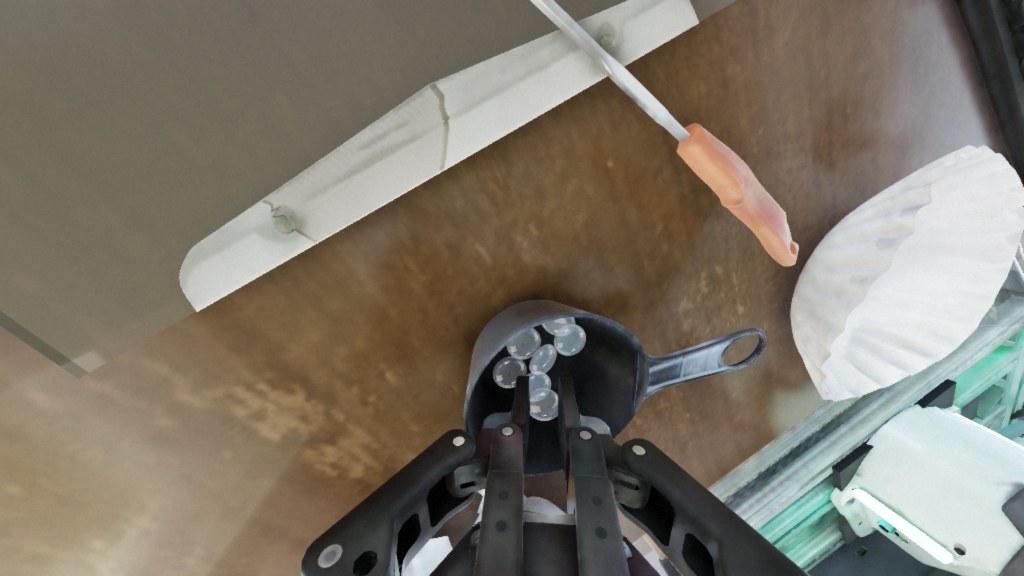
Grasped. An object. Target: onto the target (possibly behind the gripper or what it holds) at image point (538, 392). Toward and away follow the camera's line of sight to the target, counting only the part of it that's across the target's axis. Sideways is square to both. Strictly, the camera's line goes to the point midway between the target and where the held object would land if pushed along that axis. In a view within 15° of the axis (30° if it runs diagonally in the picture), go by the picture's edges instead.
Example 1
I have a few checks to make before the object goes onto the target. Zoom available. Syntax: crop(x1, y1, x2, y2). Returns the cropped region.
crop(490, 360, 590, 460)
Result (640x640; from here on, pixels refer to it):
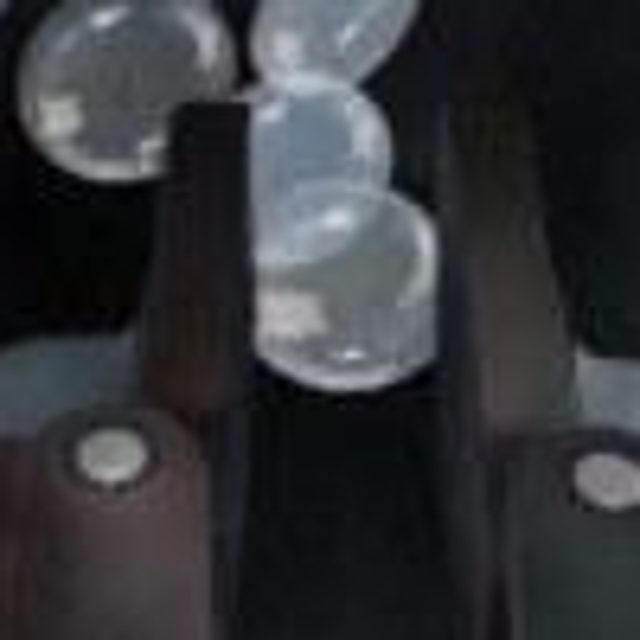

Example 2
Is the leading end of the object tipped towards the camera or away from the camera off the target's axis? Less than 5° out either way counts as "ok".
away

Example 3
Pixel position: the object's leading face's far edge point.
(381, 339)

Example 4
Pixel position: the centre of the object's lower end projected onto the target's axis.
(341, 258)

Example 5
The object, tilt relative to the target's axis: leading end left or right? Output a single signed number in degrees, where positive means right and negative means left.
18

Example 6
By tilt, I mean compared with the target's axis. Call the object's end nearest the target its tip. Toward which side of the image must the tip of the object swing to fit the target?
Left

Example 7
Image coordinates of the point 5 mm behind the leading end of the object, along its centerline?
(343, 297)

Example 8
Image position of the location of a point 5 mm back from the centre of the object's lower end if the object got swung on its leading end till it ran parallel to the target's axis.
(364, 297)

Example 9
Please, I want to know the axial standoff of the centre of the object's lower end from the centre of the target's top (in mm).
6.8 mm

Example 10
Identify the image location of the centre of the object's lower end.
(342, 258)

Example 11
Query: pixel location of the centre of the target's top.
(312, 208)

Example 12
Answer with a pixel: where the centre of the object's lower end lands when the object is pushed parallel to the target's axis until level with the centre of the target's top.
(313, 207)
